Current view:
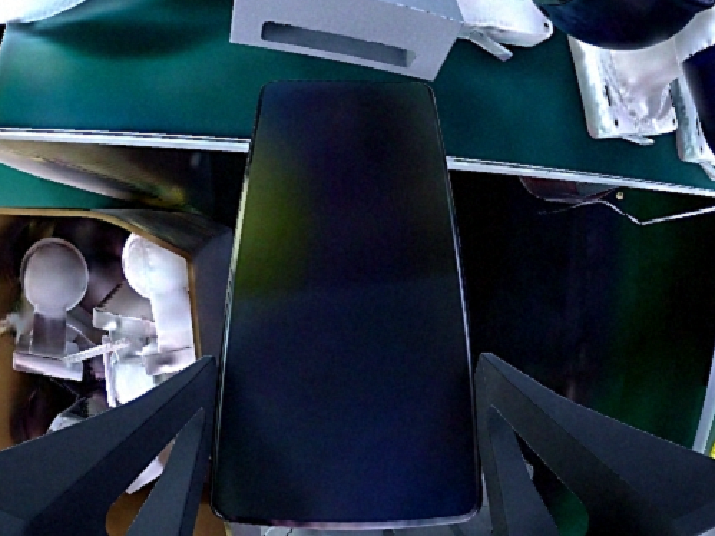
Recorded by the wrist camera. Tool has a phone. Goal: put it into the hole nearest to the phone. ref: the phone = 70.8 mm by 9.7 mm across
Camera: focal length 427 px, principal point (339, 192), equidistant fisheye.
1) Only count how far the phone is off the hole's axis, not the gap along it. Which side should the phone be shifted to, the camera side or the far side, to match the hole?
The camera side, 2.6 mm.
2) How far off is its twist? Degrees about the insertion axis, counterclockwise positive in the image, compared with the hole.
+14
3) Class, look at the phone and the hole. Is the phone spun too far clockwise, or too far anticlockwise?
anticlockwise
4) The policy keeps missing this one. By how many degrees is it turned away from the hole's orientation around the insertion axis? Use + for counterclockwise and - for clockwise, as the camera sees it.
14°
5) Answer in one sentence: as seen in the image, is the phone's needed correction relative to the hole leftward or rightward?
Its needed correction is leftward.
